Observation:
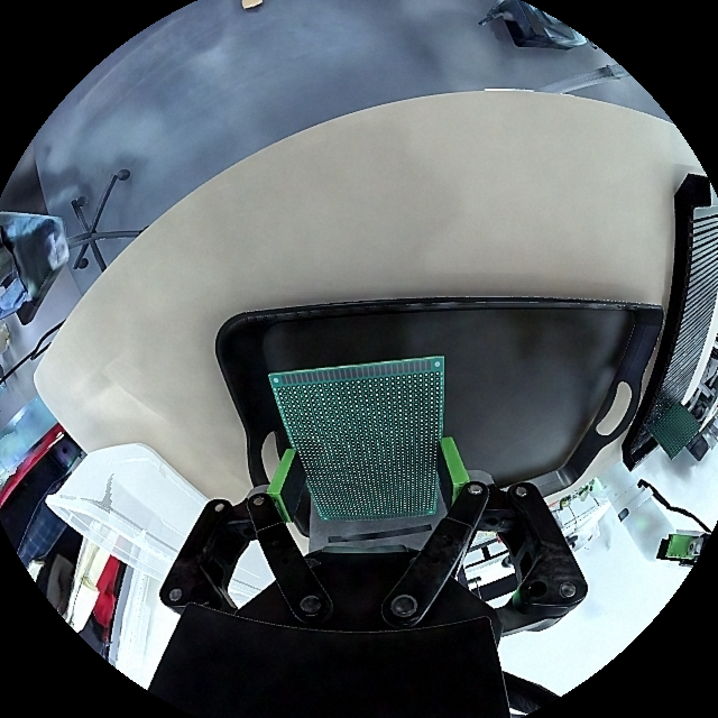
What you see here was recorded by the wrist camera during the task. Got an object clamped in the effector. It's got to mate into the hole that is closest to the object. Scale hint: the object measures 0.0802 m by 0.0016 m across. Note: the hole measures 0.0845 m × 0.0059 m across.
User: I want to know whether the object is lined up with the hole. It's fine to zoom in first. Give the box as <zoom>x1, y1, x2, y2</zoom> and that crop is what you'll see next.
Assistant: <zoom>240, 380, 490, 630</zoom>
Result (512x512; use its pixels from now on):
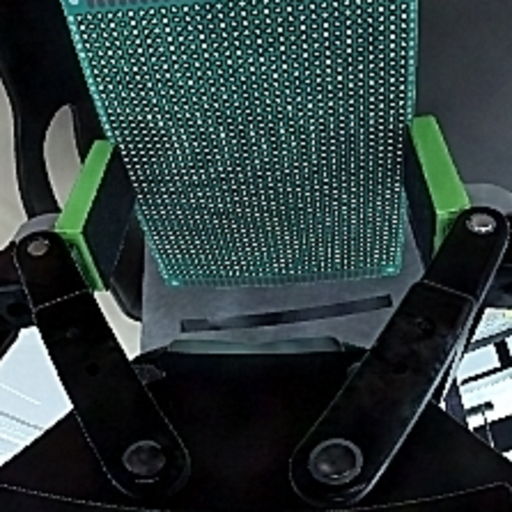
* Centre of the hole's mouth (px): [286, 317]
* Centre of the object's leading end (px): [282, 283]
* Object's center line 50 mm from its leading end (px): [267, 192]
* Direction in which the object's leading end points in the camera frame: [0.13, 0.91, 0.40]
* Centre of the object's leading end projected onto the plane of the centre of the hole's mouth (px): [287, 317]
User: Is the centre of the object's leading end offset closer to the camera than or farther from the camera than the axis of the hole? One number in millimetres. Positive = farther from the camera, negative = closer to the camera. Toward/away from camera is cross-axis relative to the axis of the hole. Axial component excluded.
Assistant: -0.2
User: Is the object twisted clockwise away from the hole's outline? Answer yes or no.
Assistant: Yes
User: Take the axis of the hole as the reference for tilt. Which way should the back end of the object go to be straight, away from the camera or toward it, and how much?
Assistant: Toward the camera, 7.8 degrees.
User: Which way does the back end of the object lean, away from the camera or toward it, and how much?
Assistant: Away from the camera, 7.8 degrees.
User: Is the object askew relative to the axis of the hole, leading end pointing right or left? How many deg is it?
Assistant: Right, 0.9°
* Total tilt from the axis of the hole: 7.9°
